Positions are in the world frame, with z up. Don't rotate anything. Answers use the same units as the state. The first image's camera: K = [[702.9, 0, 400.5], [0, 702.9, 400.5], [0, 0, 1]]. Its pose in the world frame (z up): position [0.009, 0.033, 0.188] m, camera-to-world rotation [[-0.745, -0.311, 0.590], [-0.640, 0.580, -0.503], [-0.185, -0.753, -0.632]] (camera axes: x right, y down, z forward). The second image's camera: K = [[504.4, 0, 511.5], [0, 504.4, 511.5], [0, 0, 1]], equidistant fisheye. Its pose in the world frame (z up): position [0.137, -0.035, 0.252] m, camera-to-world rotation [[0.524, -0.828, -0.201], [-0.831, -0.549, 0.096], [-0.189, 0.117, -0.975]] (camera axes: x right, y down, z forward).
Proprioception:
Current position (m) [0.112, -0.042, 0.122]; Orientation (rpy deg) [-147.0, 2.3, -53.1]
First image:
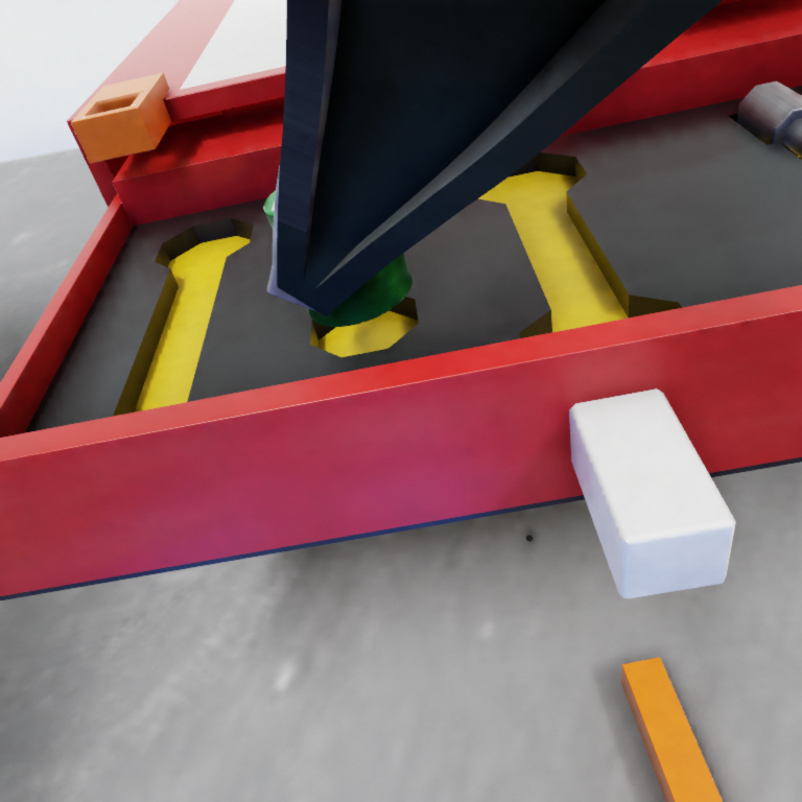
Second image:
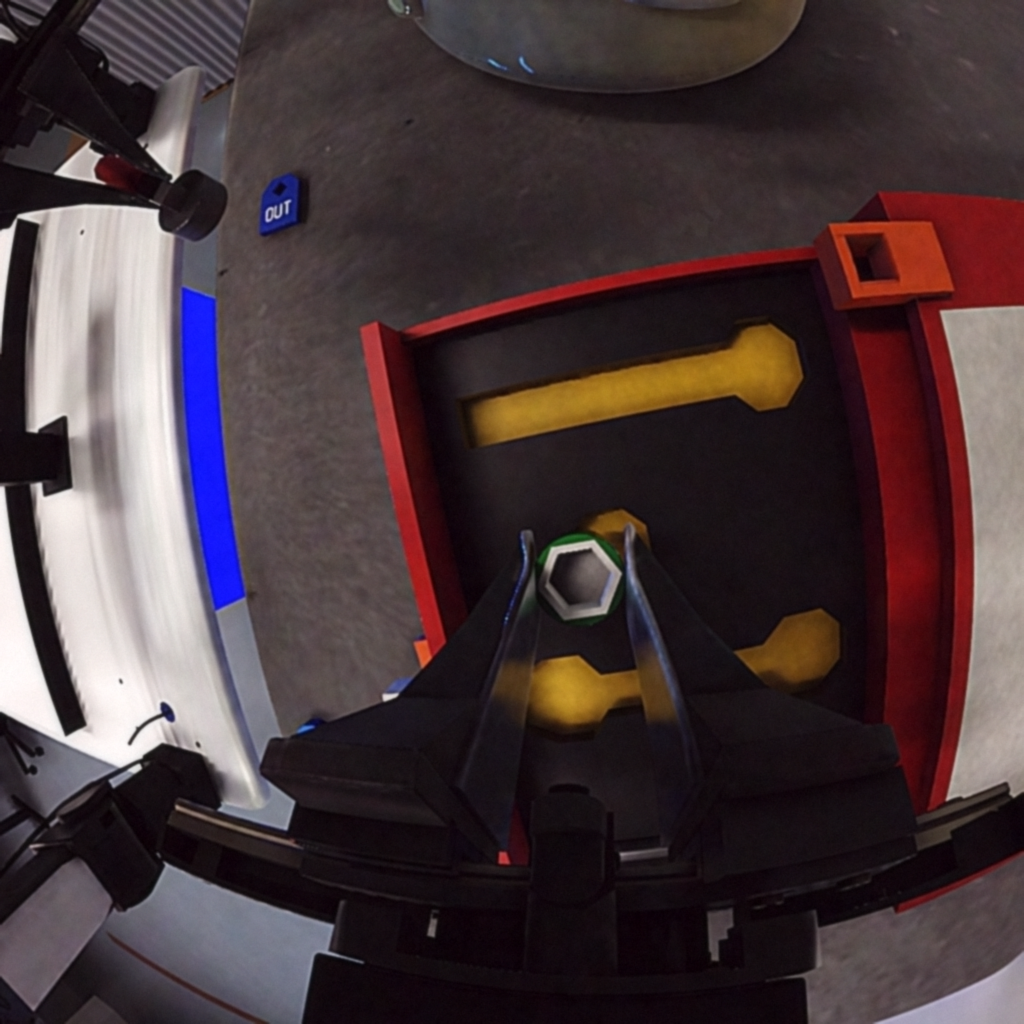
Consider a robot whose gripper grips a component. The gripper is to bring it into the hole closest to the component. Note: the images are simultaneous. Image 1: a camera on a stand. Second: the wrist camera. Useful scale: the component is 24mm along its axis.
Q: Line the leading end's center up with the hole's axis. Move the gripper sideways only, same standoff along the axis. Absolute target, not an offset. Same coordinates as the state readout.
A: [0.119, -0.047, 0.122]

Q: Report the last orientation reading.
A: [-147.0, 2.3, -53.1]
